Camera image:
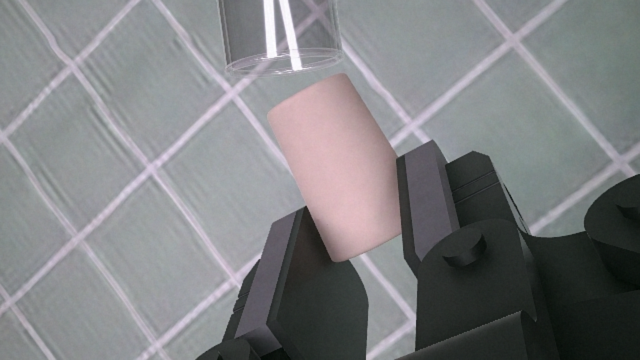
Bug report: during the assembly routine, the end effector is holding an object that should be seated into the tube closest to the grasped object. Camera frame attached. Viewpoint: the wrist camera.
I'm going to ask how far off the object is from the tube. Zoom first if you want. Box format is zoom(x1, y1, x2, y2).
zoom(180, 40, 460, 320)
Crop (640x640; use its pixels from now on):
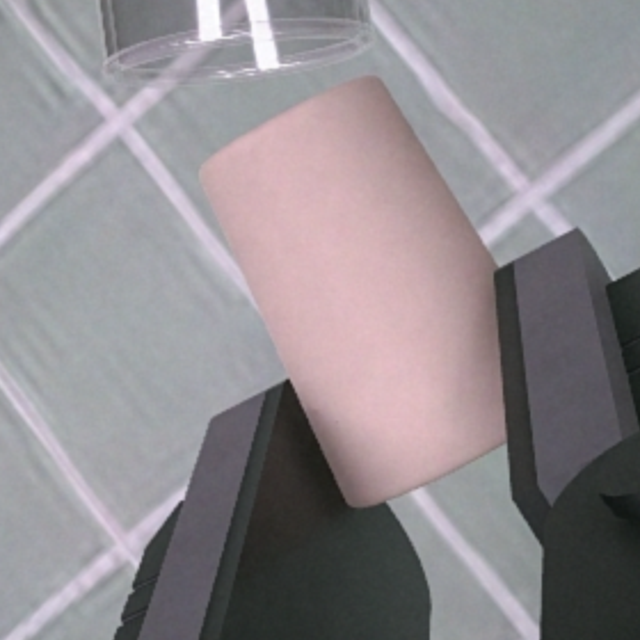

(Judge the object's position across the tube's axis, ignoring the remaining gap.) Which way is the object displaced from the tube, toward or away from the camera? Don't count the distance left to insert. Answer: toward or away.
away

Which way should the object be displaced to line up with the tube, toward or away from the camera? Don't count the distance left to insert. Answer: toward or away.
toward

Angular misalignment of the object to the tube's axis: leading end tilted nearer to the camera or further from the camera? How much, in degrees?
1° further

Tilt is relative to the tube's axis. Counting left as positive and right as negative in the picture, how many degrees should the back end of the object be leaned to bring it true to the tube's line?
20°

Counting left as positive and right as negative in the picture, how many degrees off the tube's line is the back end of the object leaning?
-20°

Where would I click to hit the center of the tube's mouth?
(241, 63)

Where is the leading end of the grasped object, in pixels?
(286, 121)

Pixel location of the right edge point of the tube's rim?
(360, 47)

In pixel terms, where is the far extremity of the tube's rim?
(244, 79)

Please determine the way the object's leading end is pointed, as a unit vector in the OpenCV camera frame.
[-0.47, -0.88, -0.01]

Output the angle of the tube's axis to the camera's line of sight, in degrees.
82

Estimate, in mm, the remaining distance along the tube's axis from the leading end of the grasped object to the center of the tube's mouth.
4.1 mm

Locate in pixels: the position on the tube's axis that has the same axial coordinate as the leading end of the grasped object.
(248, 120)

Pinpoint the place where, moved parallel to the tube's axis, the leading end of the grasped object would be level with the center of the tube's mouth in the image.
(278, 66)

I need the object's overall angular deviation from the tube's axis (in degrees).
21
